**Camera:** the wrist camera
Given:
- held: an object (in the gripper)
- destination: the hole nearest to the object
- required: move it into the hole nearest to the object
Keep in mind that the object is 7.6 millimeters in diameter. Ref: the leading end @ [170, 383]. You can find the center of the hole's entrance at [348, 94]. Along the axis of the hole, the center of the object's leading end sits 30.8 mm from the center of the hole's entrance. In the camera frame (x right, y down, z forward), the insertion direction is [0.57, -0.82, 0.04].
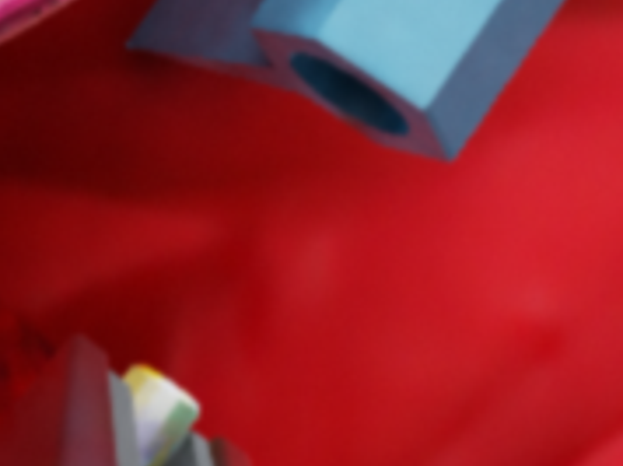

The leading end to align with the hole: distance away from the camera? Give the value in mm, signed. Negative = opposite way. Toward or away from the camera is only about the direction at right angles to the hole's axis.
-2.7
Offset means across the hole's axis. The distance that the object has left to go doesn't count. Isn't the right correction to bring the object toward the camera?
Yes
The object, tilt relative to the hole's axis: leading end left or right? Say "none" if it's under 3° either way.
none
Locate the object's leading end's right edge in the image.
[204, 407]
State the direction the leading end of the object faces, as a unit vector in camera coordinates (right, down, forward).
[0.58, -0.81, 0.02]
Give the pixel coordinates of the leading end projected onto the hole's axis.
[156, 371]
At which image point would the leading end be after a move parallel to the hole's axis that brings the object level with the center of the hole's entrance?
[359, 110]
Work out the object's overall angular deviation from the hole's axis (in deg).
1.5°
